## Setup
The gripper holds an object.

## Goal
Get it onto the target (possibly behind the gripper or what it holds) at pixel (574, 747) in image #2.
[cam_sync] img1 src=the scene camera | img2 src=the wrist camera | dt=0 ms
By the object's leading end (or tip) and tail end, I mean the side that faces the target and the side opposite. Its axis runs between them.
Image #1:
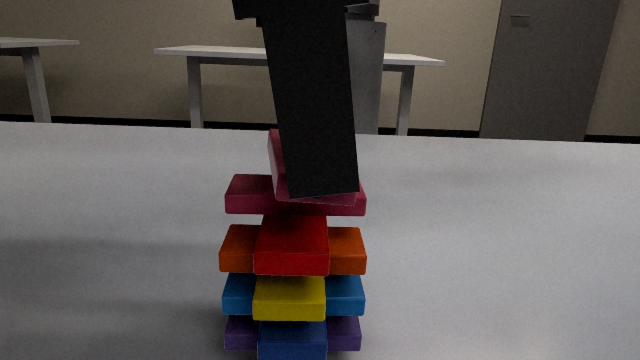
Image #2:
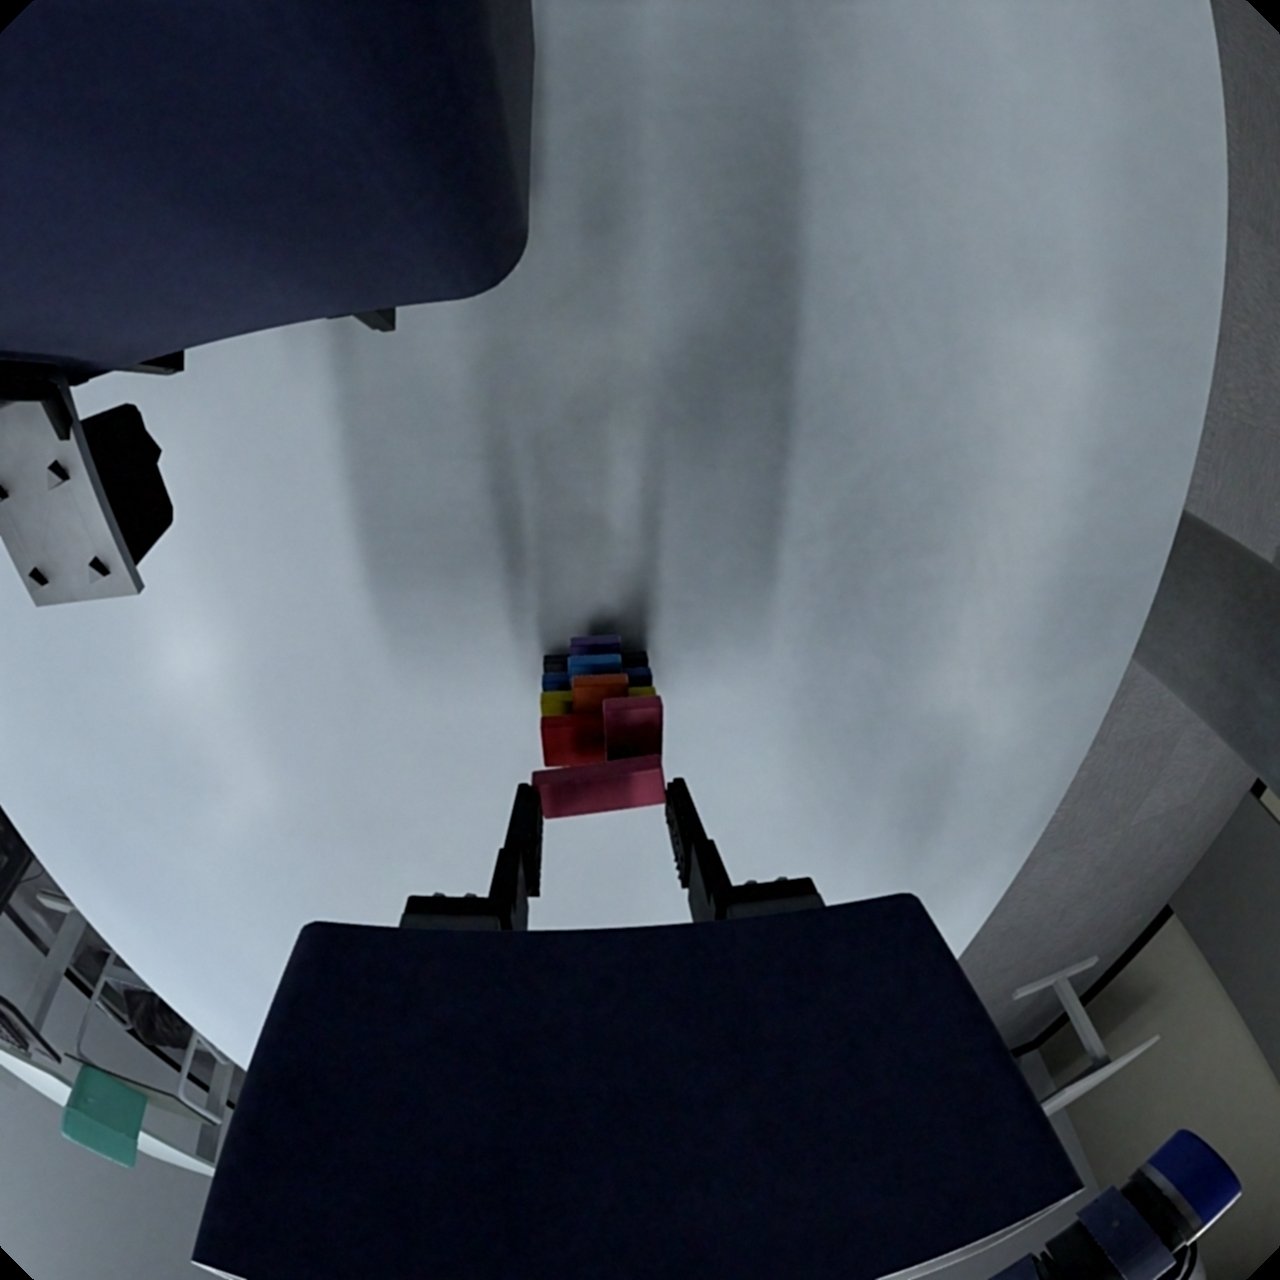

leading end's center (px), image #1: (304, 173)
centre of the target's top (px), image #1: (293, 233)
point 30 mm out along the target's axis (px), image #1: (295, 127)
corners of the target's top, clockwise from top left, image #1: (262, 215), (327, 217), (330, 255), (251, 253)
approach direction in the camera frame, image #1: [-0.04, 0.94, 0.33]
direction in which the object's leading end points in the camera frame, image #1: [-0.15, 0.93, 0.34]
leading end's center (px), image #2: (600, 780)
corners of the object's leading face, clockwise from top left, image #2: (531, 770), (660, 752), (665, 788), (544, 805)
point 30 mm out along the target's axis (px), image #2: (576, 808)
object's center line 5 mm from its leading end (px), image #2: (600, 791)
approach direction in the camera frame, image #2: [-0.11, -0.51, 0.85]
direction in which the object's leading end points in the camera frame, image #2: [-0.09, -0.60, 0.79]
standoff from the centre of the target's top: 15.1 mm
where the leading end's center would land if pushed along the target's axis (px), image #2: (597, 751)
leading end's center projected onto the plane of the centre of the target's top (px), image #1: (302, 221)
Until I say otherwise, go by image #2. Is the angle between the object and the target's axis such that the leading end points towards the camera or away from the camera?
towards
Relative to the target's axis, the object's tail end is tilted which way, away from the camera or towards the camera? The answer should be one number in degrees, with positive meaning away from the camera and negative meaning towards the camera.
6
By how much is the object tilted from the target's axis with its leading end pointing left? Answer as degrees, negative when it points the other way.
-1
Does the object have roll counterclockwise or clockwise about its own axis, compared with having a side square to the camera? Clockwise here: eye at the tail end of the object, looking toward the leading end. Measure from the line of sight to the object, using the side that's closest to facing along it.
counterclockwise
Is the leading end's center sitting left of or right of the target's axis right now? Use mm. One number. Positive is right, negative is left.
8.3
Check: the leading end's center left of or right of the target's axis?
right
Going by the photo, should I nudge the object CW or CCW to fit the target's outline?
Nudge it 9° CW.
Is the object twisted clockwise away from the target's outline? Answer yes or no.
No
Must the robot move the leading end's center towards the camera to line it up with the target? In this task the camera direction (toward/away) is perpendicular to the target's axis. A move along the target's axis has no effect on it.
yes
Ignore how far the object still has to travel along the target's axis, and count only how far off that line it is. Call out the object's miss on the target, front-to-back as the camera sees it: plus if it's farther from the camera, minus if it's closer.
+2.5 mm
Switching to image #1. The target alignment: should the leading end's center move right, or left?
left
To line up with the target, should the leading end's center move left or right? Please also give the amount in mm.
left, 2.6 mm
